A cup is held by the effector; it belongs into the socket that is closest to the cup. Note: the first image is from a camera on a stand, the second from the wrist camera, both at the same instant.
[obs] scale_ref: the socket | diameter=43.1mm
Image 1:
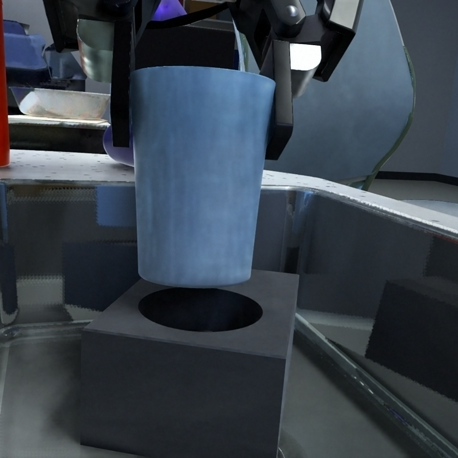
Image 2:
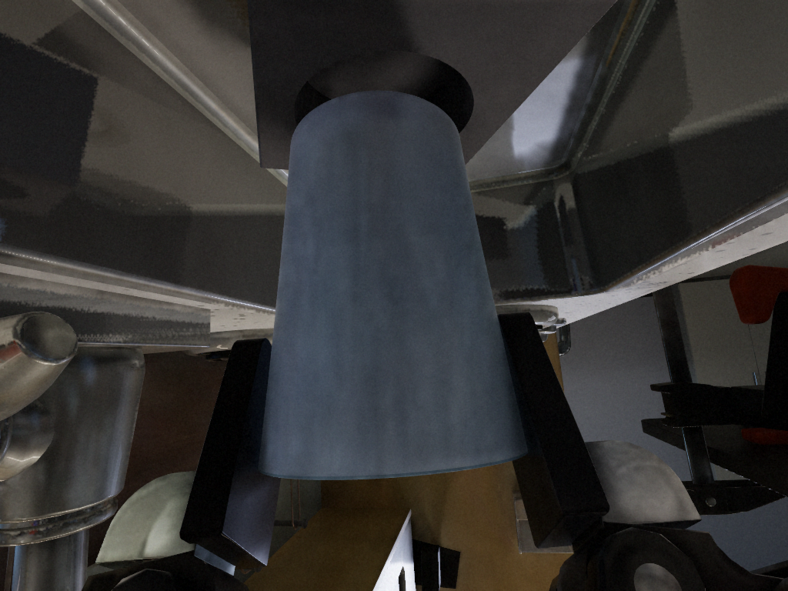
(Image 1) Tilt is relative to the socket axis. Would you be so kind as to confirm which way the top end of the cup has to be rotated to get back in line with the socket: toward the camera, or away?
Toward
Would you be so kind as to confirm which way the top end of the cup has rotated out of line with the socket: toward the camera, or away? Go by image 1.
Away
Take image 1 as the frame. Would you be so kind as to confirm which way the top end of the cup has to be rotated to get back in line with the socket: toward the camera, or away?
Toward
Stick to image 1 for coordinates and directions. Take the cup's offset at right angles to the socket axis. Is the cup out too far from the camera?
Yes
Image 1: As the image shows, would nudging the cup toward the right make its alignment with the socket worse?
No
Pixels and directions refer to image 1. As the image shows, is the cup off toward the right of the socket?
No
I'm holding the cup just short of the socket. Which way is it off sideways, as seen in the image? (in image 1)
Left.
